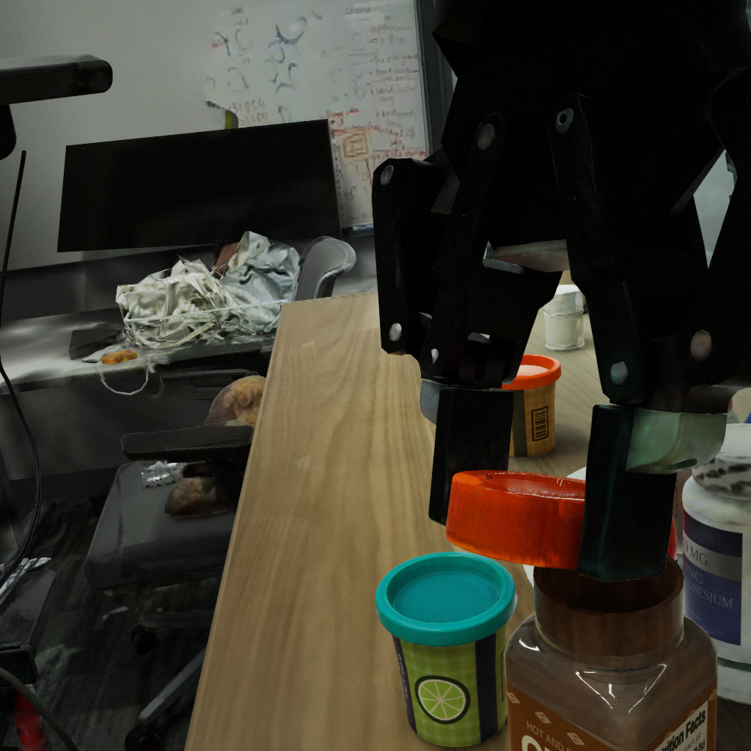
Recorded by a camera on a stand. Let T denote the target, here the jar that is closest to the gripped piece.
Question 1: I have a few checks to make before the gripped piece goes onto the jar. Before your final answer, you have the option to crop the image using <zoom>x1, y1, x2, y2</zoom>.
<zoom>270, 290, 720, 740</zoom>
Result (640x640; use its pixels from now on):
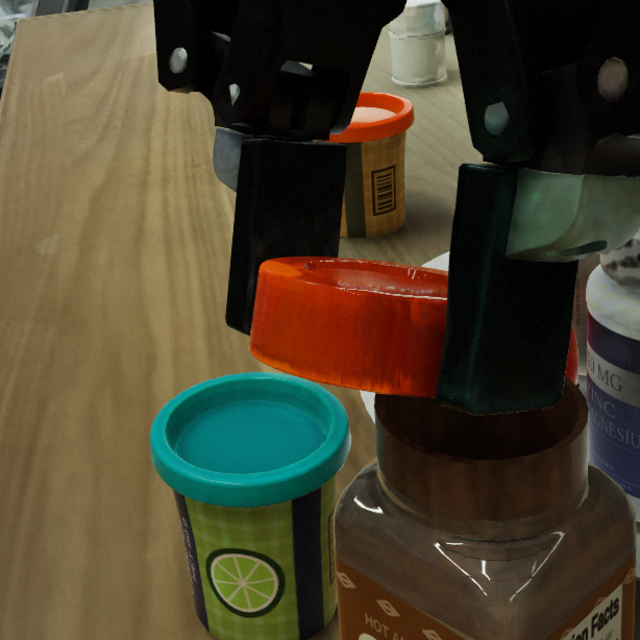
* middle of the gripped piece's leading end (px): (376, 363)
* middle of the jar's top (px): (479, 402)
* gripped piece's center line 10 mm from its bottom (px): (381, 305)
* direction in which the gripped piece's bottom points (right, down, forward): [-0.09, 1.00, 0.02]
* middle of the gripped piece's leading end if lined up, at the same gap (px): (477, 337)
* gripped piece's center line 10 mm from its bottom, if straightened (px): (372, 311)
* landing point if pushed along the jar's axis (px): (380, 429)
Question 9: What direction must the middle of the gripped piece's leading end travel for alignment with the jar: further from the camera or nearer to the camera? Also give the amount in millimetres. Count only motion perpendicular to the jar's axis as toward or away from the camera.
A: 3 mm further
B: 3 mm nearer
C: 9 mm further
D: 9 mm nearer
C
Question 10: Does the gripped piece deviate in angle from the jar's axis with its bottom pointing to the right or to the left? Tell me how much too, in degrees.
left, 8°
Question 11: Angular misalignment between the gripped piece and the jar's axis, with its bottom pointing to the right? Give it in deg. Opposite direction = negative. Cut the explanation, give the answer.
-8
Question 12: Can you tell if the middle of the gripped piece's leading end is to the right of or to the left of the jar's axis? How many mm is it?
left, 17 mm
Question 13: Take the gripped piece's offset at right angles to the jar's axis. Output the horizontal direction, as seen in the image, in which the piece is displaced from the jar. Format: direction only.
left
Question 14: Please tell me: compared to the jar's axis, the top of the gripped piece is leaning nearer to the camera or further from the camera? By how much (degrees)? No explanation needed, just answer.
further, 19°
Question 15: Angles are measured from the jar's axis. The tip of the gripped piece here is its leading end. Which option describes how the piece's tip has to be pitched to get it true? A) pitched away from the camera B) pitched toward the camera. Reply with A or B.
A
